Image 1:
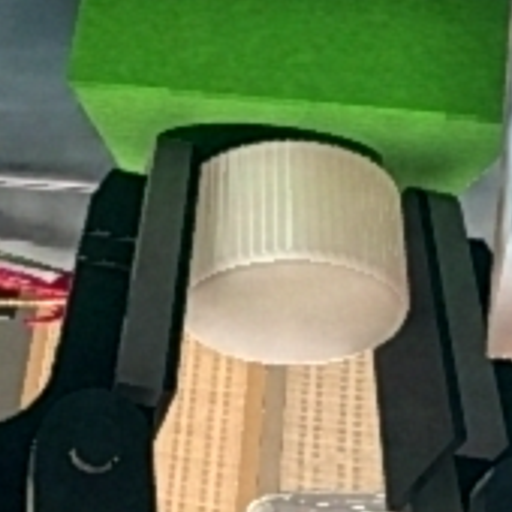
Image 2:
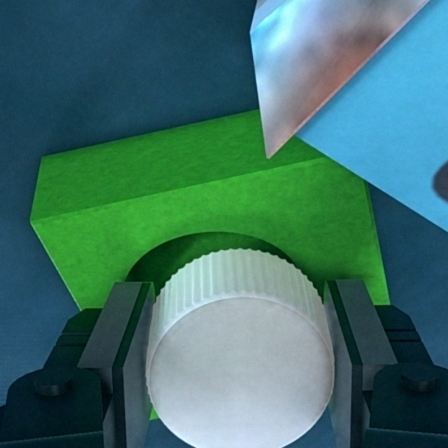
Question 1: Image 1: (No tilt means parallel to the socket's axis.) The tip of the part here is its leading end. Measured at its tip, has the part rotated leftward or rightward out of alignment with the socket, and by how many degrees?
Leftward, 4.2°
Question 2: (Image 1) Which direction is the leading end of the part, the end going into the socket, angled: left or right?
left
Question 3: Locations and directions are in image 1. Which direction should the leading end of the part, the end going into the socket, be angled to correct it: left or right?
right
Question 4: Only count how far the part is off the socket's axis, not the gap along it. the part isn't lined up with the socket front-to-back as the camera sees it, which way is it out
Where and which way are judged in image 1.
back, away from the camera
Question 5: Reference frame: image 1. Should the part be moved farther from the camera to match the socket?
No
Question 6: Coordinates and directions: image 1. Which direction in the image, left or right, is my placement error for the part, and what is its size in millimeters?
Right, 3.7 mm
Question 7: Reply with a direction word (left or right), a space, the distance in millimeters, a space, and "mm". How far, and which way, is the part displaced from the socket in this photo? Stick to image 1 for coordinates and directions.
right 3.7 mm
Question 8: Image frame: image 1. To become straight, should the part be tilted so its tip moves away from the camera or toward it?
It should be tilted so its tip moves toward the camera.
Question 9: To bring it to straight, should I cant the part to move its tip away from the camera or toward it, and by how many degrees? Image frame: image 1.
Tip toward the camera, 21.8°
